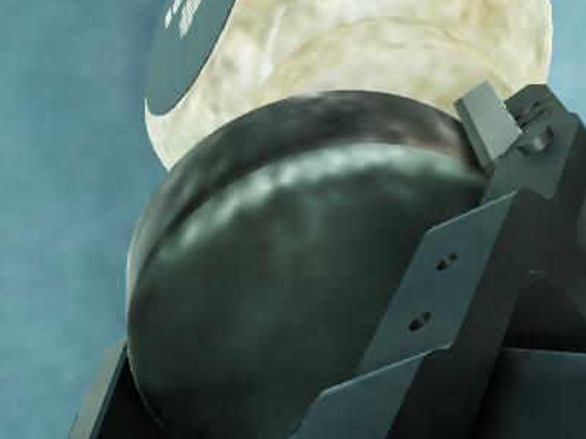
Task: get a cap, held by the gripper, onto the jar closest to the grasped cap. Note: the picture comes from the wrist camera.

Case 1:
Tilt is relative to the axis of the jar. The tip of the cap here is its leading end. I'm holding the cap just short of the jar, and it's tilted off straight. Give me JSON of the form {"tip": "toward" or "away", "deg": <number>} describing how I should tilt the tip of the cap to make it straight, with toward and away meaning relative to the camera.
{"tip": "toward", "deg": 4}
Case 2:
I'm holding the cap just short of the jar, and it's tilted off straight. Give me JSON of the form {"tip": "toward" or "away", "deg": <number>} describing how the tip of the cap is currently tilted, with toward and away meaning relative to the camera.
{"tip": "away", "deg": 4}
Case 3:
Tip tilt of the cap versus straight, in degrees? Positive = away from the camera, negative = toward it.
+4°
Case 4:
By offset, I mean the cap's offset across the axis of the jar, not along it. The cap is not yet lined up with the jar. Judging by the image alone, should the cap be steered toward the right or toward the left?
Toward the right
